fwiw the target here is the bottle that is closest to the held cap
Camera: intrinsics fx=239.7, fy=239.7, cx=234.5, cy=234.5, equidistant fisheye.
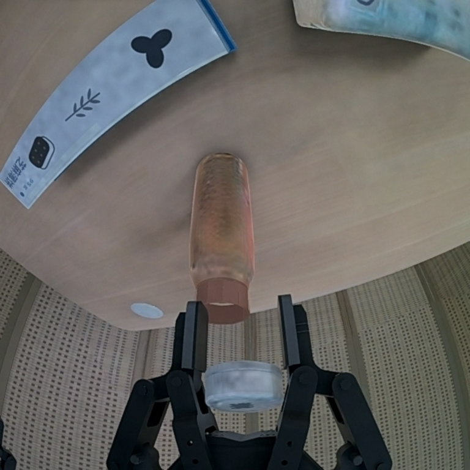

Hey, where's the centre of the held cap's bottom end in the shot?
(243, 375)
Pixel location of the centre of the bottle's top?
(221, 314)
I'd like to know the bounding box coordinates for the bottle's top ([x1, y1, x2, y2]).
[193, 301, 250, 325]
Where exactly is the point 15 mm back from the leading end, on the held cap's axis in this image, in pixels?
(243, 401)
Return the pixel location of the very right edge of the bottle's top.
(250, 314)
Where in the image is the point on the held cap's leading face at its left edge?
(204, 374)
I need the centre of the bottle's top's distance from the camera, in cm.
14.8 cm
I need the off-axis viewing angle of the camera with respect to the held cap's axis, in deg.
69.0 deg
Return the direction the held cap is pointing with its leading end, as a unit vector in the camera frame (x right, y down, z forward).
[0.01, -0.58, 0.81]
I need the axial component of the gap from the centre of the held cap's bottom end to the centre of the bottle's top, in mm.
38 mm
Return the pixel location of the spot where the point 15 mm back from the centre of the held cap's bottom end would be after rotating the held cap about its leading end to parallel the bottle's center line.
(243, 402)
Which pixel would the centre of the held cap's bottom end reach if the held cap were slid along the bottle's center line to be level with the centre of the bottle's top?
(242, 313)
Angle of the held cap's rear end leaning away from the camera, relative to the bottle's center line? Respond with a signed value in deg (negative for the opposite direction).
-11.2
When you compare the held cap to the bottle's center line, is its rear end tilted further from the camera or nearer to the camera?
nearer
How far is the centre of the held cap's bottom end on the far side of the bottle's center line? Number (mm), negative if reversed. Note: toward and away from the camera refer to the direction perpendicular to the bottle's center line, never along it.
-3
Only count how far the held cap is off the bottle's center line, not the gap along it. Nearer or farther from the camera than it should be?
nearer
